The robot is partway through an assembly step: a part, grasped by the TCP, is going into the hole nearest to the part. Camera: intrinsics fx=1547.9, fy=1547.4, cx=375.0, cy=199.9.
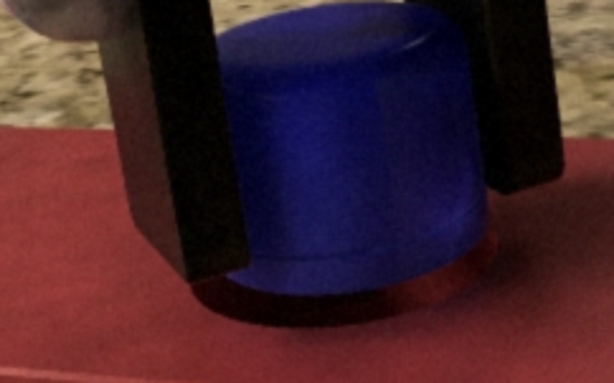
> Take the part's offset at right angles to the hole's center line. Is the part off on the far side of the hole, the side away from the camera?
No
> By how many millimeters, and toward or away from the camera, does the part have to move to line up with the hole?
1.3 mm away from the camera.
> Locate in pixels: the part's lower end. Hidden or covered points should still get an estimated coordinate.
(351, 235)
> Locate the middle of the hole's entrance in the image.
(342, 256)
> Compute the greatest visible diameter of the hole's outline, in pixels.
311 px
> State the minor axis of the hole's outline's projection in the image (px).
125 px
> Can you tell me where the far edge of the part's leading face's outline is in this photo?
(344, 186)
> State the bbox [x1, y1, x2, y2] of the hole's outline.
[189, 197, 497, 327]
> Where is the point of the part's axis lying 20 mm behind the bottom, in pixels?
(325, 62)
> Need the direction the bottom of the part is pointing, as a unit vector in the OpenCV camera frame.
[0.13, 0.92, 0.37]
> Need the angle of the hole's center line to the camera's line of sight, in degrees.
66°
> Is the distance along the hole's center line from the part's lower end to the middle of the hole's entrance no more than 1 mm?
no
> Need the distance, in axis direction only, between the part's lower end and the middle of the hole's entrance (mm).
3.0 mm
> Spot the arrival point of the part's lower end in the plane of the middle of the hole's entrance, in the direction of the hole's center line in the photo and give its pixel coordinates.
(354, 259)
